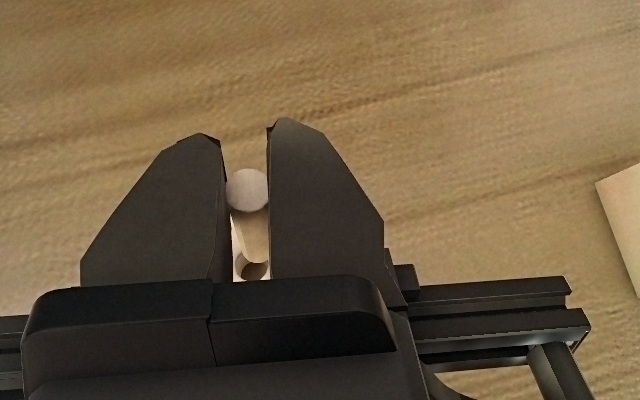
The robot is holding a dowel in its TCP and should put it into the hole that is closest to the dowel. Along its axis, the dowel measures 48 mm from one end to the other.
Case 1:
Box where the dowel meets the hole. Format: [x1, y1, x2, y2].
[200, 180, 320, 300]
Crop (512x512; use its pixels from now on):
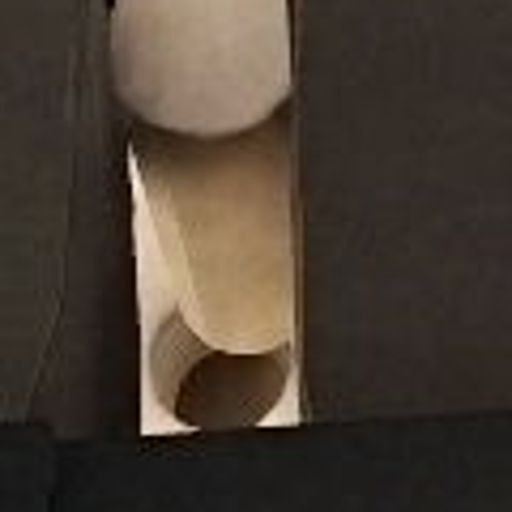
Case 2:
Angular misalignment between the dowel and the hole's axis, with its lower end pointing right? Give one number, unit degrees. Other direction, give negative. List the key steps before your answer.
Lower end at (247, 287)
30 mm back along its center line: (223, 154)
If it were straight, that would be at (219, 160)
The difference has a component of 4.5 px right
At about 18.79 px/mm, that's 4.5 / 18.79 = 0.2 mm
Its top leans asin(0.2 / 30) = 0° that way
=> 0
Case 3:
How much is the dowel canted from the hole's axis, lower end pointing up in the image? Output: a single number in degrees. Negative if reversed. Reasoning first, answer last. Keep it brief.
Lower end at (247, 287)
30 mm back along its center line: (223, 154)
If it were straight, that would be at (219, 160)
The difference has a component of 5.7 px up in the image
At about 17.92 px/mm, that's 5.7 / 17.92 = 0.3 mm
Its top leans asin(0.3 / 30) = 1° that way, so its lower end points down in the image
=> -1
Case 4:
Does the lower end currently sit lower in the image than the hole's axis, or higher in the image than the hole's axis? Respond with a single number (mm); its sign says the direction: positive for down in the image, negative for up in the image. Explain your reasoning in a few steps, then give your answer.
Lower end at (247, 287), hole at (220, 362)
Gap along the axis ≈ 4.6 mm
Pushed straight in, it lands at (250, 302)
Its miss has a component of 60.4 px up in the image
Scale that way ≈ 14.44 px/mm
Offset = 60.4 / 14.44 = 4.2 mm
=> -4.2
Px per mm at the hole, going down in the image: 14.6
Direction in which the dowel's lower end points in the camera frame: [-0.07, 0.33, 0.94]
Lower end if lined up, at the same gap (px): (215, 349)
